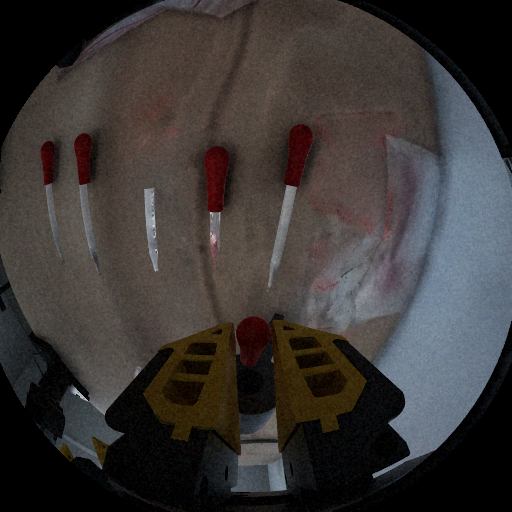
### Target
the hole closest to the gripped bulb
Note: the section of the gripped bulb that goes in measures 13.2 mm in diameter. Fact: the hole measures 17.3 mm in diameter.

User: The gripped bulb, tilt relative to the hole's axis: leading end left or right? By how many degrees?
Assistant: 0 degrees

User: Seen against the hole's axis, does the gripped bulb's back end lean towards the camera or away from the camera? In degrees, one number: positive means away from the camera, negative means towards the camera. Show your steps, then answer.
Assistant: Leading end at (248, 358)
30 mm back along its center line: (253, 336)
If it were straight, that would be at (256, 322)
The difference has a component of 12.6 px towards the camera
At about 1.44 px/mm, that's 12.6 / 1.44 = 8.8 mm
Its back end leans asin(8.8 / 30) = 17° that way, so its leading end points away from the camera
Final answer: -17

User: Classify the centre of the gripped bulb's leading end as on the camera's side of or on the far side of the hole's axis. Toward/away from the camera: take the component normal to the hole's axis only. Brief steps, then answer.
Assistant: Leading end at (248, 358), hole at (249, 381)
Gap along the axis ≈ 10.0 mm
Pushed straight in, it lands at (246, 367)
Its miss has a component of 12.8 px away from the camera
Scale that way ≈ 1.32 px/mm
Offset = 12.8 / 1.32 = 9.7 mm
Final answer: Far side
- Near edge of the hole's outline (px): (246, 393)
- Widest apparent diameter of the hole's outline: 30 px
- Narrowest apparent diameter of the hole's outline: 24 px
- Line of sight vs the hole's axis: 31 degrees
